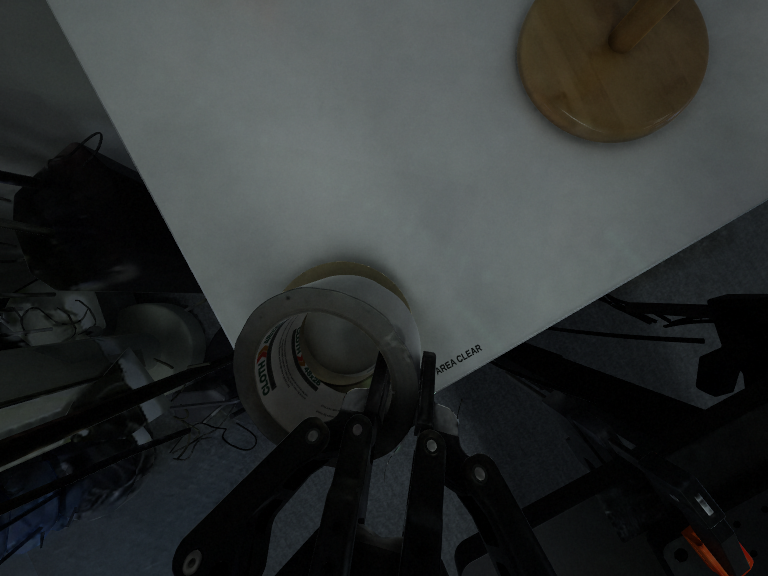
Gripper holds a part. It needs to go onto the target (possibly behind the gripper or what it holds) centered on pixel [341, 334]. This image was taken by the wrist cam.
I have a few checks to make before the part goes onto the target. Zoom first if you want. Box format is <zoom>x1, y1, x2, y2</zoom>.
<zoom>220, 180, 560, 520</zoom>
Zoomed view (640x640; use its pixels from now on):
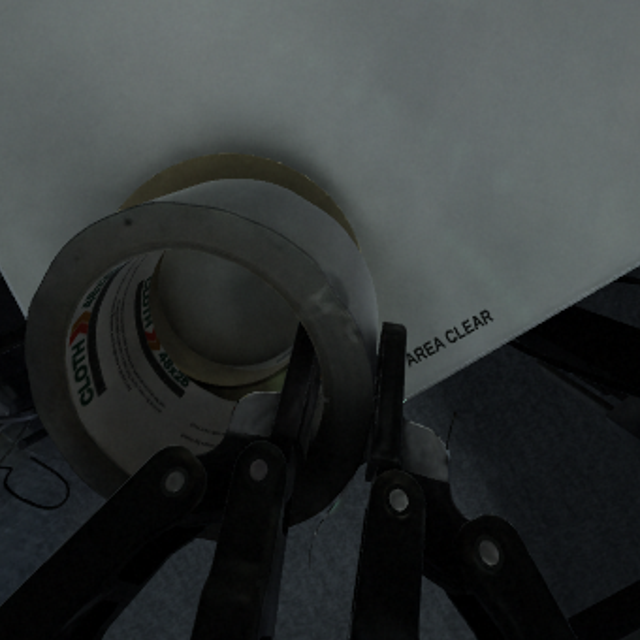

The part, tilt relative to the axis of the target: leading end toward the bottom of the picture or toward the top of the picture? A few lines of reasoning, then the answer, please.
Leading end at (242, 311)
50 mm back along its center line: (187, 384)
If it were straight, that would be at (214, 346)
The difference has a component of 39.5 px toward the bottom of the picture
At about 3.71 px/mm, that's 39.5 / 3.71 = 10.6 mm
Its tail end leans asin(10.6 / 50) = 12° that way, so its leading end points toward the top of the picture
Answer: up

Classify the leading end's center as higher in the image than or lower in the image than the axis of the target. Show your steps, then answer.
Leading end at (242, 311), target at (228, 291)
Gap along the axis ≈ 16.2 mm
Pushed straight on, it lands at (248, 303)
Its miss has a component of 12.2 px toward the bottom of the picture
Scale that way ≈ 2.41 px/mm
Offset = 12.2 / 2.41 = 5.1 mm
Answer: lower

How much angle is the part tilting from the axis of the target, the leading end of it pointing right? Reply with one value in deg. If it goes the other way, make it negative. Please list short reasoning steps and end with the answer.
Leading end at (242, 311)
50 mm back along its center line: (187, 384)
If it were straight, that would be at (214, 346)
The difference has a component of 28.7 px left
At about 3.65 px/mm, that's 28.7 / 3.65 = 7.9 mm
Its tail end leans asin(7.9 / 50) = 9° that way, so its leading end points right
Answer: 9

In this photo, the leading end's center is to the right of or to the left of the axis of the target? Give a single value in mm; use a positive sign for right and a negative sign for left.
8.4

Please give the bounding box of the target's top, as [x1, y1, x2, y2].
[89, 152, 366, 433]

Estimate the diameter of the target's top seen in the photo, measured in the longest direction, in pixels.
281

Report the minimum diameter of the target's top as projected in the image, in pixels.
276
